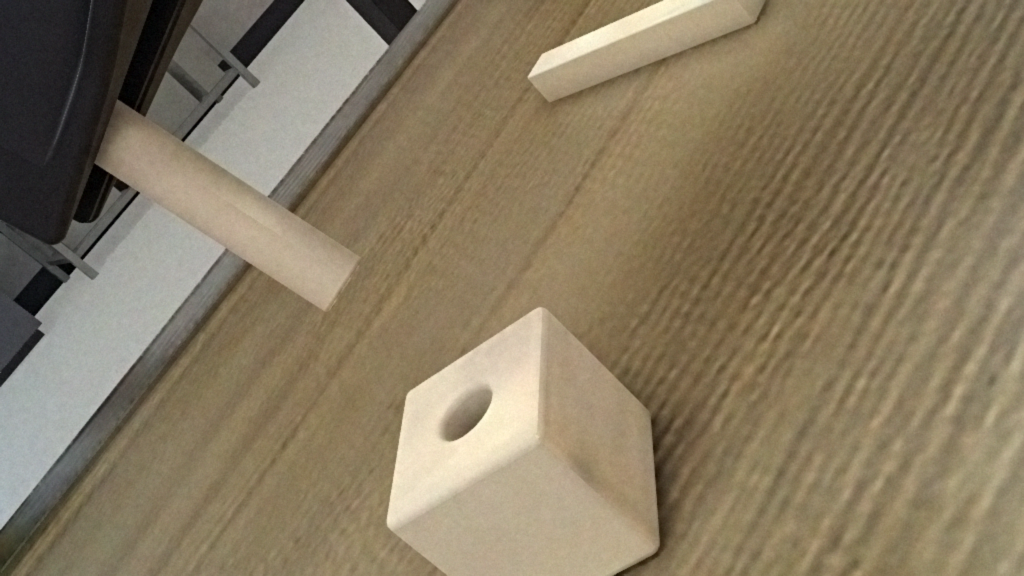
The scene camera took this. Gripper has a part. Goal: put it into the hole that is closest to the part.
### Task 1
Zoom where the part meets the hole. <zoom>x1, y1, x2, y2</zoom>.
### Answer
<zoom>110, 110, 560, 560</zoom>
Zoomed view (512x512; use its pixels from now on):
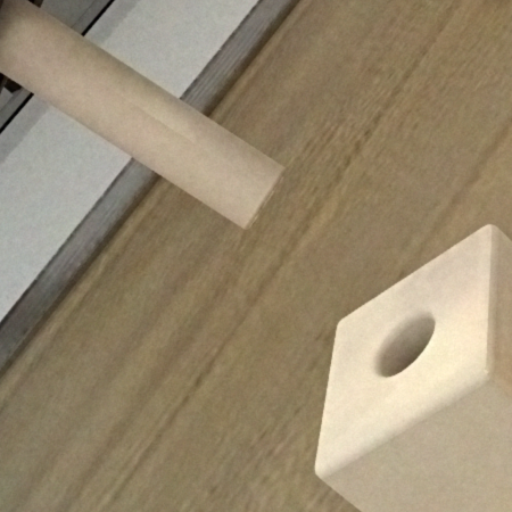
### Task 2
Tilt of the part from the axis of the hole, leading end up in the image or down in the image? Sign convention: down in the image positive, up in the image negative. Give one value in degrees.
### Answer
-9
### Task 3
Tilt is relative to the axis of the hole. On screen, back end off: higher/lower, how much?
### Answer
Lower, 9°
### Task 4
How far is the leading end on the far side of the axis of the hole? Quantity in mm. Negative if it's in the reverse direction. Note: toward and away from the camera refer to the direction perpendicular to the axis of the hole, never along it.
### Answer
-0.6
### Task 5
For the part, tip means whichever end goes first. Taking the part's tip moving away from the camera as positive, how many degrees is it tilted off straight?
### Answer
-21°
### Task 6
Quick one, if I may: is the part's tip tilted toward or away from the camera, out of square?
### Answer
Toward
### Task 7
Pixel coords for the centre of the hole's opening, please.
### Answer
[402, 342]
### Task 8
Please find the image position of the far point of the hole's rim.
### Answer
[389, 329]
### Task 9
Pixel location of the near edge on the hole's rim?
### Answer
[416, 355]
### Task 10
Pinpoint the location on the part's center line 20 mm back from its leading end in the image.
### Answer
[126, 108]
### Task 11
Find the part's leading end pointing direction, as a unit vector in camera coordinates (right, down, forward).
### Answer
[0.83, 0.55, 0.09]
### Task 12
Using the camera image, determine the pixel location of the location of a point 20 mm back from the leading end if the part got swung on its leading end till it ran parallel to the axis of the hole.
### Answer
[144, 88]
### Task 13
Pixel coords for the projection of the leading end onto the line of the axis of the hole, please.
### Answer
[256, 210]
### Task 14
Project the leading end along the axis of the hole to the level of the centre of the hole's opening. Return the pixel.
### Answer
[413, 332]
